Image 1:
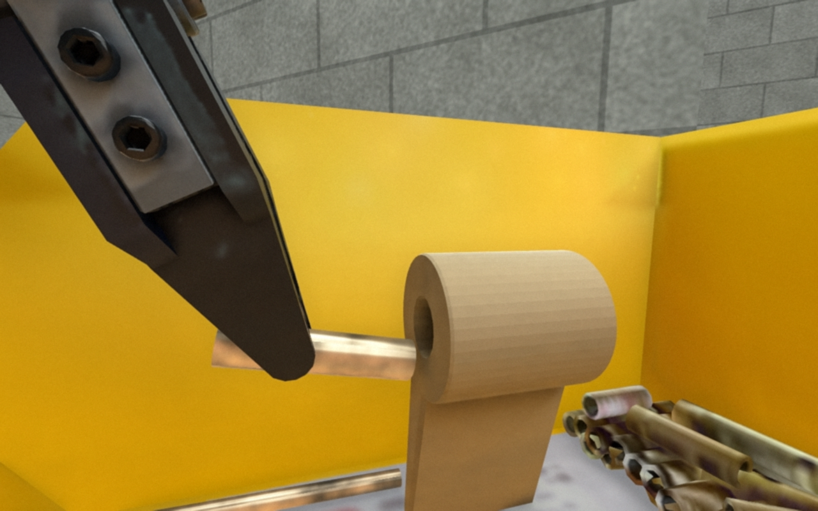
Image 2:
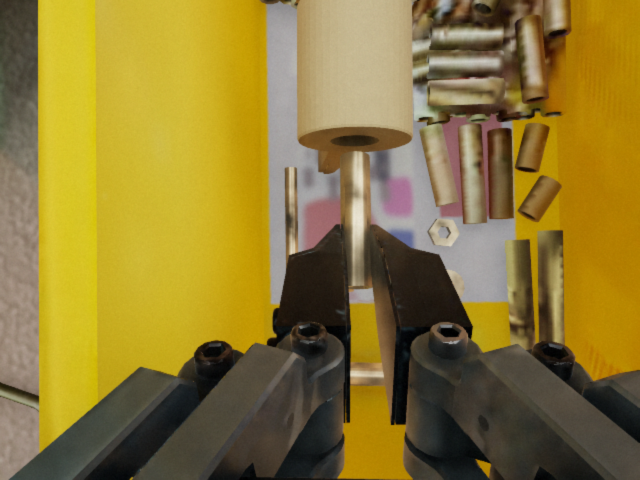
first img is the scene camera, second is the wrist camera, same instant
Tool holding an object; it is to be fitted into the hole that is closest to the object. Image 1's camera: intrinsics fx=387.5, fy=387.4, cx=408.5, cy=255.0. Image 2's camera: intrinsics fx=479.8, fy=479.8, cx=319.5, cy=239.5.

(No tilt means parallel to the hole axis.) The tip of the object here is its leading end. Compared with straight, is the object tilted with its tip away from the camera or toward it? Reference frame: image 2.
It's tilted with its tip away from the camera.
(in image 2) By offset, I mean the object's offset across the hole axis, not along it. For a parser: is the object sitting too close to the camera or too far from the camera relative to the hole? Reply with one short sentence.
It is too far from the camera.
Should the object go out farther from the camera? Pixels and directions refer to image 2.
No
